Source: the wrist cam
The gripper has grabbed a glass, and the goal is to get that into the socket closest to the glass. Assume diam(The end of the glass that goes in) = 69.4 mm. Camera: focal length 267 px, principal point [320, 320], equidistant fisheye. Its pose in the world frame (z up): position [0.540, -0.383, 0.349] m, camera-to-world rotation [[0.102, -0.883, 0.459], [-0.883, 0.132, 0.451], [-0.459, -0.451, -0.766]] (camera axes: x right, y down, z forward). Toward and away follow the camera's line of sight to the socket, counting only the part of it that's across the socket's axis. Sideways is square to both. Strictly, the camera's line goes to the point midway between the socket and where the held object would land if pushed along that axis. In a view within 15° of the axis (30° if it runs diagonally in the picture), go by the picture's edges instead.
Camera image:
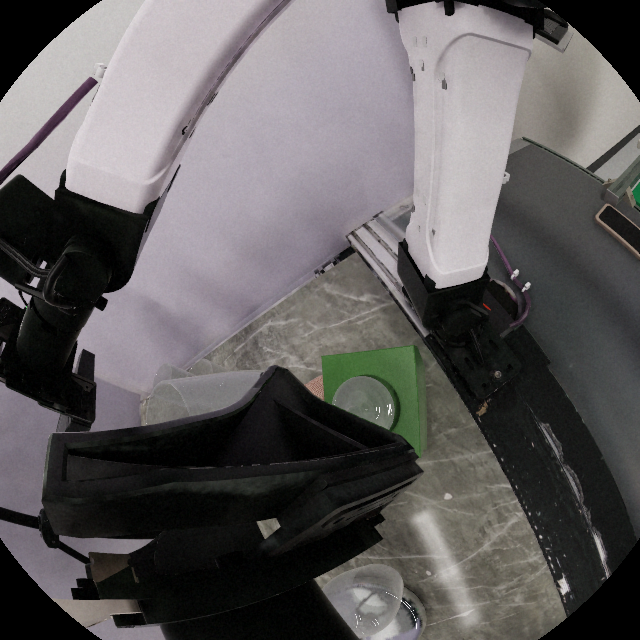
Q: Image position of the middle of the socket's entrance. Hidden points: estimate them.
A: [366, 408]

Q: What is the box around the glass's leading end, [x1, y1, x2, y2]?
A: [333, 376, 394, 442]

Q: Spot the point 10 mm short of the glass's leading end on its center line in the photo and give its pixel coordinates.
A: [358, 411]

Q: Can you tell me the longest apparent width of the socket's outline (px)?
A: 67

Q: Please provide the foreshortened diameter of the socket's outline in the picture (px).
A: 64

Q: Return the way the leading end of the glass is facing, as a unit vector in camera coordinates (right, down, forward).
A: [0.56, 0.17, 0.81]

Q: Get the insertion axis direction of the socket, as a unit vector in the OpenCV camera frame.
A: [0.47, 0.14, 0.87]

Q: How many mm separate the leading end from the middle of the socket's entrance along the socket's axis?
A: Can't tell exactly at this size: probably 0 to 19 mm. A closer look would settle it.

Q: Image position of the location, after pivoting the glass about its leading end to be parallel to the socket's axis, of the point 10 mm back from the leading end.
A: [359, 411]

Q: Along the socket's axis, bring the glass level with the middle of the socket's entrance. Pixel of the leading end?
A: [366, 408]

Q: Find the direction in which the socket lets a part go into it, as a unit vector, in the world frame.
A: [0.32, 0.00, -0.95]

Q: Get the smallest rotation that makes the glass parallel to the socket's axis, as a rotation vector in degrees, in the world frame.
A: [6, -2, 2]
